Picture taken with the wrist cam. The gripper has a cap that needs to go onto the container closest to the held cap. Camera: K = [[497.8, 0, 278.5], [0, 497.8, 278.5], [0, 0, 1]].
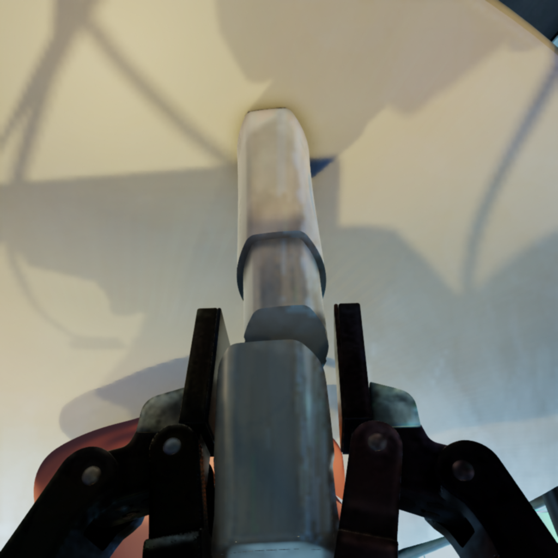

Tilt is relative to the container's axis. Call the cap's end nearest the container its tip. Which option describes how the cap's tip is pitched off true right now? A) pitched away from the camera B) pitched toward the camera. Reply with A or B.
B

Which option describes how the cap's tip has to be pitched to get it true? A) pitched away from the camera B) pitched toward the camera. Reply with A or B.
A
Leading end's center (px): (272, 380)
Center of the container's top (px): (286, 349)
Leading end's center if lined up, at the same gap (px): (288, 382)
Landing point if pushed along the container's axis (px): (271, 347)
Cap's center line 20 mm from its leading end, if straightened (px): (275, 451)
